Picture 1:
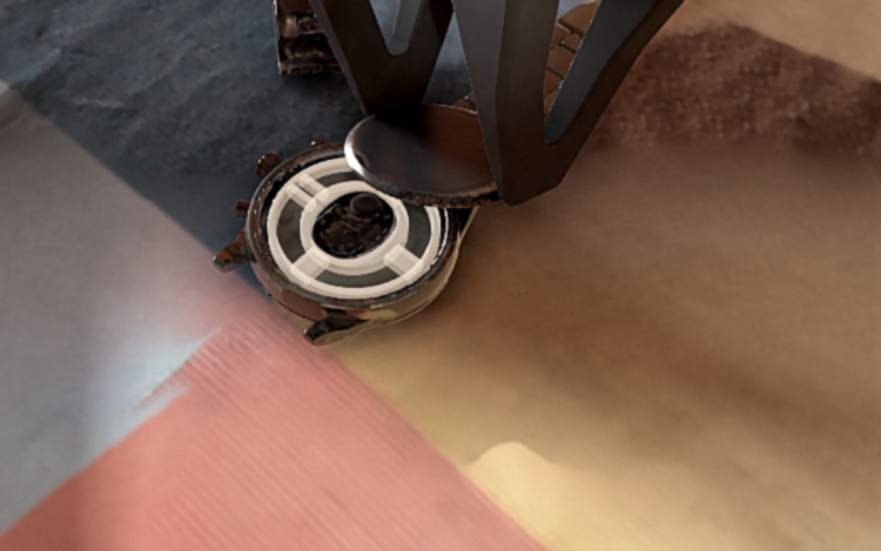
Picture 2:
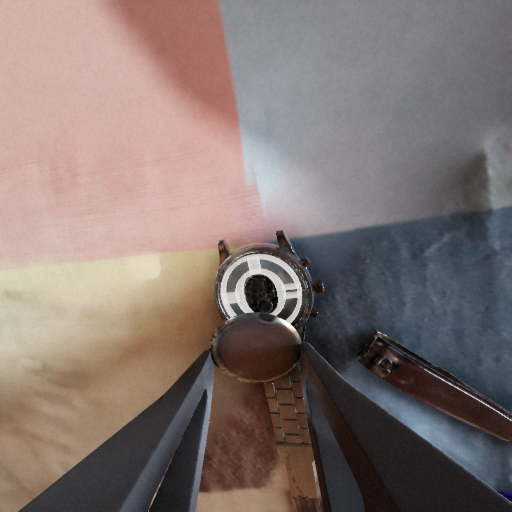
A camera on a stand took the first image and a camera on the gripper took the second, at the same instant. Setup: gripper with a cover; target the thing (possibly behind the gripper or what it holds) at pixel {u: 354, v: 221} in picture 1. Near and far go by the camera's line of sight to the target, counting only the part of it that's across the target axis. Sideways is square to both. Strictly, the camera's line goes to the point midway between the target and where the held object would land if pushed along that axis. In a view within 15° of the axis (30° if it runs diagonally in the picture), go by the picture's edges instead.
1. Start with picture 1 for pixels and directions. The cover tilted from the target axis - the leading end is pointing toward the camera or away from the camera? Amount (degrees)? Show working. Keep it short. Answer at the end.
If it were straight, the cover would be seen about 41° from end-on
It's seen about 58° from end-on
Its rear end leans 58 - 41 = 17° away from the camera, so its leading end points toward the camera
Answer: toward, 17°
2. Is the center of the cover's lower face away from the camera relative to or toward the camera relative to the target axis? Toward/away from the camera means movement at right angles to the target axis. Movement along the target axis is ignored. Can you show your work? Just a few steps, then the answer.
Picture 1: leading end at (437, 157), target at (354, 221)
Picture 2: leading end at (255, 348), target at (259, 295)
Let g be the gap along the axis, d the offset away from picture 1's camera, and s the offset to the right in picture 1
s ≈ 16.6 mm
In picture 1 it looks 13.5 mm out along the axis: 0.61 g + 0.79 d - 0.05 s = 13.5
In picture 2 it looks 8.8 mm across the axis (right is positive): 0.97 d - 0.24 s = 8.8
Solving: g = 6.4 mm, d = 13.2 mm
Answer: away
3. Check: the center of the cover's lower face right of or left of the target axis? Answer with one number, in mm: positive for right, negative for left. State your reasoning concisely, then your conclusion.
Leading end at (437, 157), target at (354, 221)
Gap along the axis ≈ 6.4 mm
Pushed straight on, it lands at (436, 177)
Its miss has a component of 79.0 px right
Scale that way ≈ 4.75 px/mm
Offset = 79.0 / 4.75 = 16.6 mm
Answer: +16.6
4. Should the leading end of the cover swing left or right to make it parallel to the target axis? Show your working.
Leading end at (437, 157)
10 mm back along its center line: (442, 116)
If it were straight, that would be at (441, 125)
The difference has a component of 1.6 px right
At about 4.92 px/mm, that's 1.6 / 4.92 = 0.3 mm
Its rear end leans asin(0.3 / 10) = 2° that way, so its leading end points left
Answer: right
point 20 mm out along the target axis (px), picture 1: (354, 158)
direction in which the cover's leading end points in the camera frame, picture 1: [-0.10, 0.78, 0.61]
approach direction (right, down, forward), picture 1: [-0.06, 0.57, 0.82]
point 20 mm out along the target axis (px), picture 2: (248, 316)
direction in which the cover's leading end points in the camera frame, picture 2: [0.00, -0.43, 0.90]
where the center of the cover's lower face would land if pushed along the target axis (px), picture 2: (258, 340)
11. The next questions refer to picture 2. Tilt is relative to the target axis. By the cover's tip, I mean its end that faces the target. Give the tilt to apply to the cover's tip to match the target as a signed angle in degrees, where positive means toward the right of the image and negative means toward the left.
+16°
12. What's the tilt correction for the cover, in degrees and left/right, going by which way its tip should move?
16° right
